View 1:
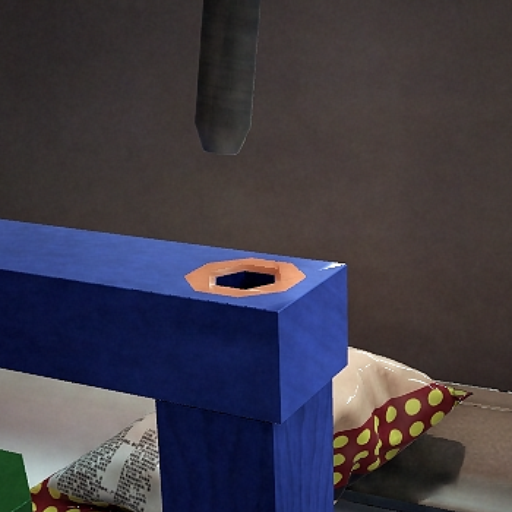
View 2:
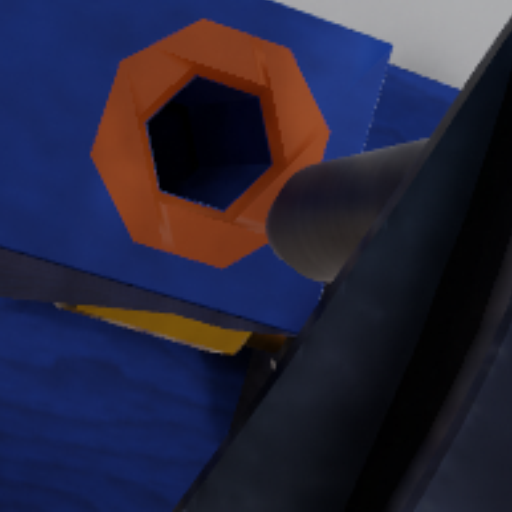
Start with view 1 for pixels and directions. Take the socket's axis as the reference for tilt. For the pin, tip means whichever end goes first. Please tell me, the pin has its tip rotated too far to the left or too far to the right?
Too far to the left.
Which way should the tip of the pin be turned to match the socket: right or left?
Right
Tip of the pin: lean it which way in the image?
Right
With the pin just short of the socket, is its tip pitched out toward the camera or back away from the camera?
Out toward the camera
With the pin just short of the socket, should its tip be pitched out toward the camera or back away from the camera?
Back away from the camera
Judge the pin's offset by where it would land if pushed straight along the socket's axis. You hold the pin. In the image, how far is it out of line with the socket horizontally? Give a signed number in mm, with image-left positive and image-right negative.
+3.6 mm
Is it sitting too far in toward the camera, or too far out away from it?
Too far in toward the camera
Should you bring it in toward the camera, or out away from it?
Out away from it
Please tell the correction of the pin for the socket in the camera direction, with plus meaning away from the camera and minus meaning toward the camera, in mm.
+7.2 mm
